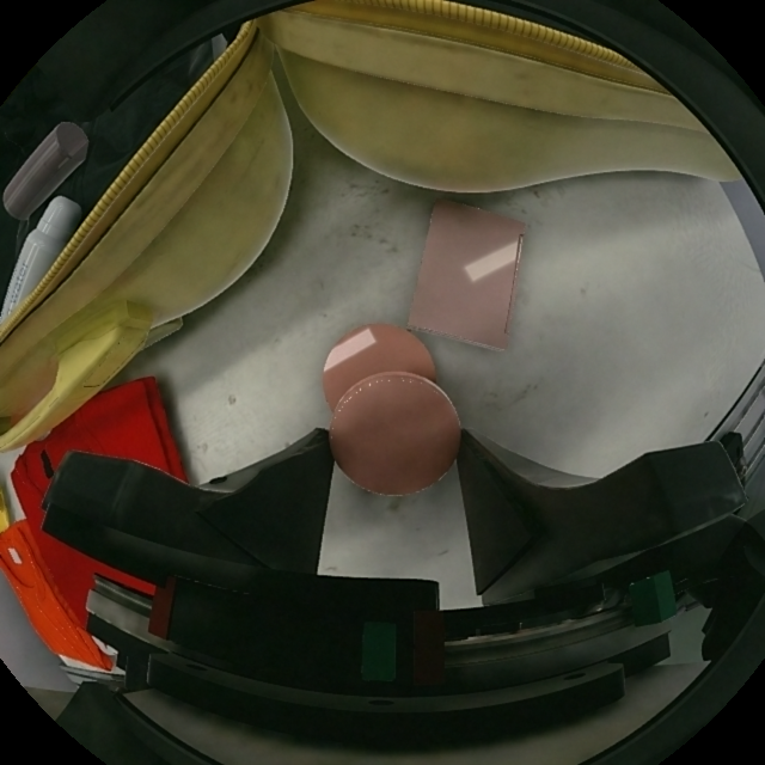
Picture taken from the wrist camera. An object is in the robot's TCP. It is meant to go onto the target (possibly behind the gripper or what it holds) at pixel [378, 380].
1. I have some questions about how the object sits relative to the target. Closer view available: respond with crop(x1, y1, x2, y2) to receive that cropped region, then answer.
crop(220, 260, 550, 590)
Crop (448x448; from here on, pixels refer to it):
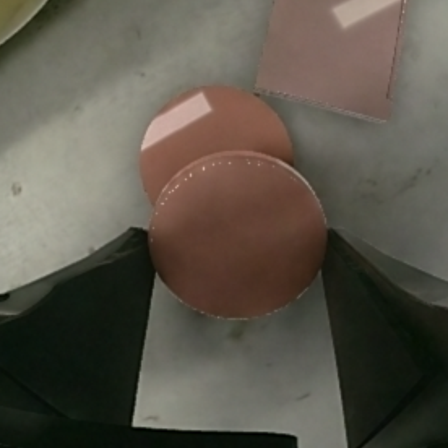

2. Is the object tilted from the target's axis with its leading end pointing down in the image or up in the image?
Up

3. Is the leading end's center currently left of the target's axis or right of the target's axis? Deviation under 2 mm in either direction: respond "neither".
Right

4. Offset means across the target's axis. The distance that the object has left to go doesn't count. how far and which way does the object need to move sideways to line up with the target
7.9 mm left

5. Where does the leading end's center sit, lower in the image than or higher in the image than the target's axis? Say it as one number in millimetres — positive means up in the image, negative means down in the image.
-23.4

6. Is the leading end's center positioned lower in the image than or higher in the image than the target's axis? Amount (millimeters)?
Lower, 23.4 mm

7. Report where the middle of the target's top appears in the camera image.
(215, 162)

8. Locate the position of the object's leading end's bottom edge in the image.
(236, 308)

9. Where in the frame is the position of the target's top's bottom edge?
(215, 240)

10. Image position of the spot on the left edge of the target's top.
(138, 162)

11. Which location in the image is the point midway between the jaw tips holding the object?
(237, 224)

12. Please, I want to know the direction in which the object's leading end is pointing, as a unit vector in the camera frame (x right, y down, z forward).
[0.02, -0.25, 0.97]
